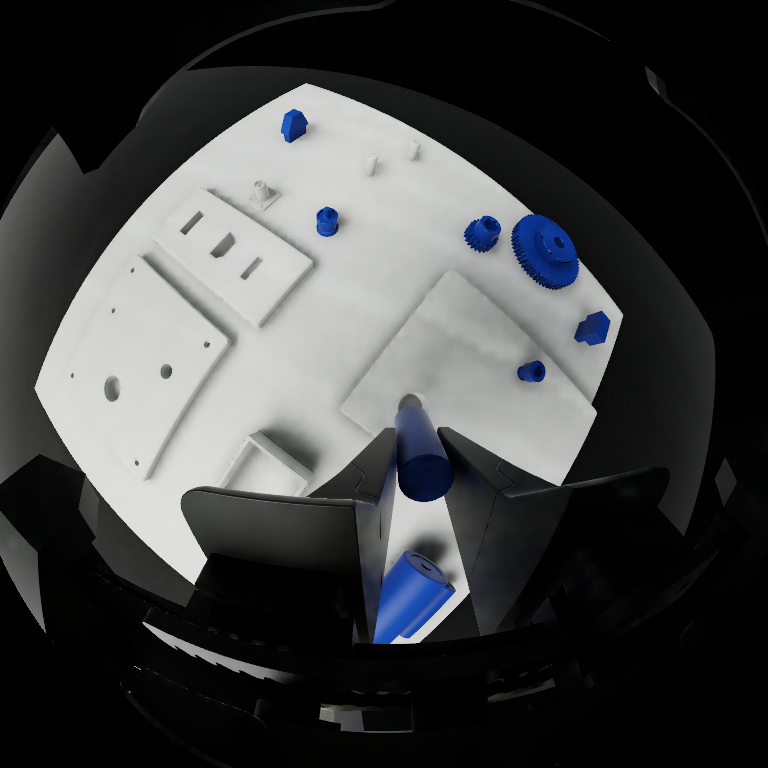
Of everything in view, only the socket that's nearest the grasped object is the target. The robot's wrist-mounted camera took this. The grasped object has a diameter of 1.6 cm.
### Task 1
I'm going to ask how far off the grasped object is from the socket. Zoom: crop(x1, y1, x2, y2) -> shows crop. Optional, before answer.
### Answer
crop(350, 370, 530, 550)
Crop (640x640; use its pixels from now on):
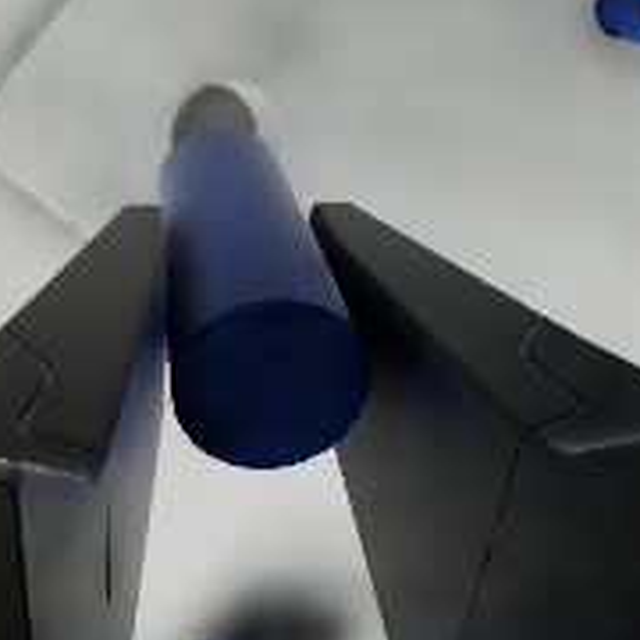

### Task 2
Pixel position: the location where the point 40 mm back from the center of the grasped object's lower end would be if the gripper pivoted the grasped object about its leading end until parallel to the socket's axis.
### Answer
[333, 222]

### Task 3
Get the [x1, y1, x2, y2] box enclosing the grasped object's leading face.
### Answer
[155, 125, 284, 247]

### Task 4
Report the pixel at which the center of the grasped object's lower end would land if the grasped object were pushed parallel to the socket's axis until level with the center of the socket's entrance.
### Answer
[178, 174]

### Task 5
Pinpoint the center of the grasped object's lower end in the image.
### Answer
[220, 187]

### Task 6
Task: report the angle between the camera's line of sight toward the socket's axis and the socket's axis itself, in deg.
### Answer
15 deg

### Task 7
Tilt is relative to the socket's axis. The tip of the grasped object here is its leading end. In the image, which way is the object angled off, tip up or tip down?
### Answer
Tip up

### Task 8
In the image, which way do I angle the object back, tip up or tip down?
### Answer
Tip down

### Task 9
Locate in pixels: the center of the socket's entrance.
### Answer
[227, 137]

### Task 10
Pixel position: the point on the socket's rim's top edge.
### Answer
[227, 80]

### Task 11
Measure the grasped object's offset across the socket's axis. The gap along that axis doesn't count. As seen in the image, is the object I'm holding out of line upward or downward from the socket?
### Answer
downward

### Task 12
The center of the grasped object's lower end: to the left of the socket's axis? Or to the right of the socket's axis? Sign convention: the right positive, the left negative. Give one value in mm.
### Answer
-7

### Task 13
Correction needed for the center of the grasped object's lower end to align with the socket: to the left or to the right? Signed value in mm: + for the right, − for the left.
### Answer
7

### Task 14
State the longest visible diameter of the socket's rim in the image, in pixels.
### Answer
113 px

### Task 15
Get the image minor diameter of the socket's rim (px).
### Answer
109 px

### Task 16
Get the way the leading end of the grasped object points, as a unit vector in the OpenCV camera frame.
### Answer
[0.01, -0.20, 0.98]

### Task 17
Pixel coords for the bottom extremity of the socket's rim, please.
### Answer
[227, 194]

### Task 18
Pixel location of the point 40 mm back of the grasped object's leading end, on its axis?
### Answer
[259, 339]

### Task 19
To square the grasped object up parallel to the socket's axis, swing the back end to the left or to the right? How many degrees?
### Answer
Right, 9 deg
